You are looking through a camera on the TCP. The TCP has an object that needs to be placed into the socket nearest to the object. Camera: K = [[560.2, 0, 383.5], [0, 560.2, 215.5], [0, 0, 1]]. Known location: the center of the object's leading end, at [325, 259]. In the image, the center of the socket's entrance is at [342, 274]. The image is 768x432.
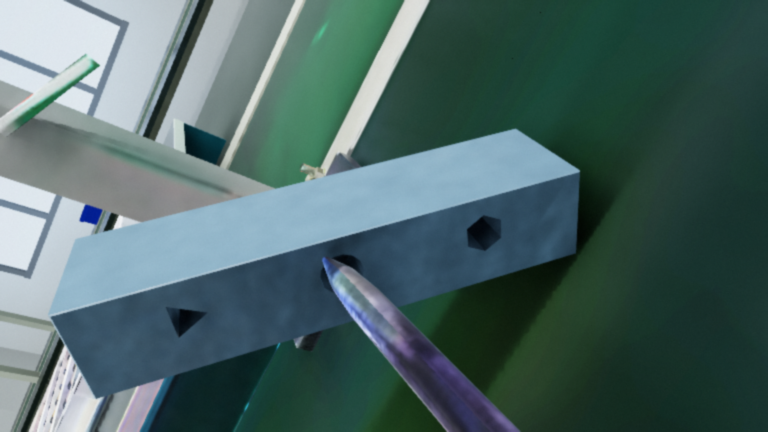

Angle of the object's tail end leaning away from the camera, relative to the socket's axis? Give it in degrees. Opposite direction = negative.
-3

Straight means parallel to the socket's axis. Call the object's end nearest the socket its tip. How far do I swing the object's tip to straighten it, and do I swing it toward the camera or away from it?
3°, toward the camera

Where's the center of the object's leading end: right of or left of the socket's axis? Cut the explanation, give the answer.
Left

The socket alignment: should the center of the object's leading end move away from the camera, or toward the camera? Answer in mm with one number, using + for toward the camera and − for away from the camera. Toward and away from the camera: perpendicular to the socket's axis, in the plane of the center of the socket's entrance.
-8.1

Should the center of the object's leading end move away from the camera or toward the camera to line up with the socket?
Away

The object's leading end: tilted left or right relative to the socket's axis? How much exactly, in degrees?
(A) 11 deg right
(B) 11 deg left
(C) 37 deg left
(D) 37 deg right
B

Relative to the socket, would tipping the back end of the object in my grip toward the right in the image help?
No
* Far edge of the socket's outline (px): [348, 290]
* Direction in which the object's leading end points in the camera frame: [-0.45, -0.33, 0.83]
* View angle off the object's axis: 32 deg
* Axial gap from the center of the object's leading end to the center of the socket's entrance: 2.4 mm
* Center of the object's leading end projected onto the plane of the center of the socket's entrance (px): [323, 255]
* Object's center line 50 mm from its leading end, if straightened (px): [379, 396]
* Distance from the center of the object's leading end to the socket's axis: 8.5 mm
